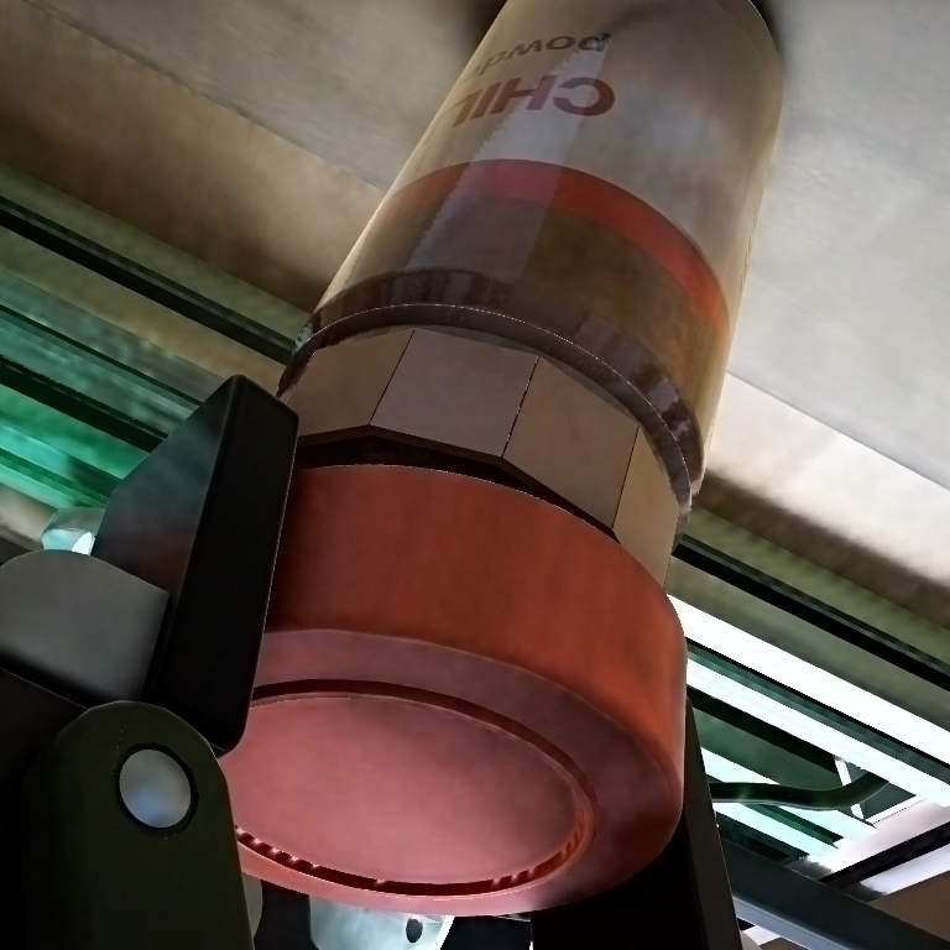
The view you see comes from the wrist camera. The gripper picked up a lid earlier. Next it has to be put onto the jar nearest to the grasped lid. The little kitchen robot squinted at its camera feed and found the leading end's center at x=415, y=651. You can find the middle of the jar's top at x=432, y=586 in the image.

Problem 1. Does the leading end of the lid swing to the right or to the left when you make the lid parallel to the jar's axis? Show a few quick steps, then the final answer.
Leading end at x=415, y=651
10 mm back along its center line: x=400, y=733
If it were straight, that would be at x=384, y=734
The difference has a component of 14.6 px to the right
At about 9.96 px/mm, that's 14.6 / 9.96 = 1.5 mm
Its back end leans asin(1.5 / 10) = 9° that way, so its leading end points to the left
So: right
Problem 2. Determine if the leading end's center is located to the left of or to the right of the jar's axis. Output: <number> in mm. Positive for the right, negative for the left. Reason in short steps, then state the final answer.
Leading end at x=415, y=651, jar at x=432, y=586
Gap along the axis ≈ 8.2 mm
Pushed straight on, it lands at x=438, y=589
Its miss has a component of 7.5 px to the right
Scale that way ≈ 8.98 px/mm
Offset = 7.5 / 8.98 = 0.8 mm
So: 0.8
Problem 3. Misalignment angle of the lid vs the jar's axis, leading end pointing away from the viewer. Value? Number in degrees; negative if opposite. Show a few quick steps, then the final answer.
Leading end at x=415, y=651
10 mm back along its center line: x=400, y=733
If it were straight, that would be at x=384, y=734
The difference has a component of 4.5 px toward the viewer
At about 4.2 px/mm, that's 4.5 / 4.2 = 1.1 mm
Its back end leans asin(1.1 / 10) = 6° that way, so its leading end points away from the viewer
So: 6
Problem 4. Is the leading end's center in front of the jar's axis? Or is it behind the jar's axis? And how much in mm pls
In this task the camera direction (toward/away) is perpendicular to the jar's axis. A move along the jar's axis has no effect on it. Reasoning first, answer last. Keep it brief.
Leading end at x=415, y=651, jar at x=432, y=586
Gap along the axis ≈ 8.2 mm
Pushed straight on, it lands at x=438, y=589
Its miss has a component of 1.0 px away from the viewer
Scale that way ≈ 4.79 px/mm
Offset = 1.0 / 4.79 = 0.2 mm
So: behind, 0.2 mm
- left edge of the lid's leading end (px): x=150, y=586
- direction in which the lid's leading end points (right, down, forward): [0.11, -0.71, 0.70]
